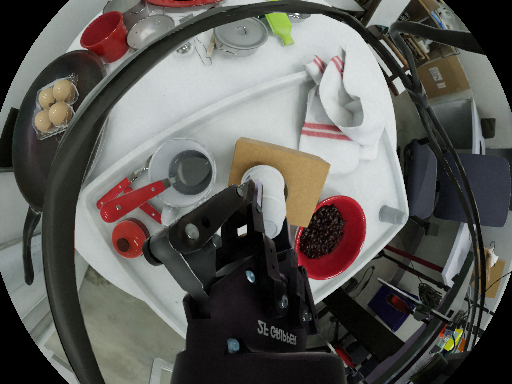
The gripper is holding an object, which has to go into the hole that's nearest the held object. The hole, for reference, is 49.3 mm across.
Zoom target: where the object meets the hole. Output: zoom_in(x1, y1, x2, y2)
zoom_in(210, 120, 330, 240)
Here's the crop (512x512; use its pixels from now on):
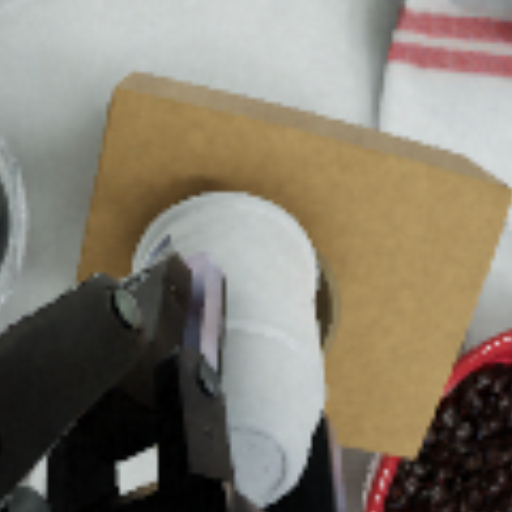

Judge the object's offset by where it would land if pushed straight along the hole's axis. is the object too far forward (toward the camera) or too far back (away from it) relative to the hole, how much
too far forward, 14 mm

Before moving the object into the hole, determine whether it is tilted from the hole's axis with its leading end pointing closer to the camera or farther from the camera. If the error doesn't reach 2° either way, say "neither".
Closer

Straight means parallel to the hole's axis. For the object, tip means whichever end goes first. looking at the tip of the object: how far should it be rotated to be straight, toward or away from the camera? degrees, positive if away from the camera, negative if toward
+9°
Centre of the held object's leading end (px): [224, 275]
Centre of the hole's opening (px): [241, 313]
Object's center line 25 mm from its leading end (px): [227, 328]
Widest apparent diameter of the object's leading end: 183 px
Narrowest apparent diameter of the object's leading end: 161 px
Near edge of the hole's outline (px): [236, 226]
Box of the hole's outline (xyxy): [150, 226, 331, 394]
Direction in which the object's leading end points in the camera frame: [0.01, -0.51, 0.86]

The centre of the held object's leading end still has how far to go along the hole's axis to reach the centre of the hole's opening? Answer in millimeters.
Unclear at this size: about 0 to 12 mm. A closer look would settle it.
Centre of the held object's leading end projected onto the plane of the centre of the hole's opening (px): [224, 265]
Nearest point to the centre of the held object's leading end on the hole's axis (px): [242, 325]
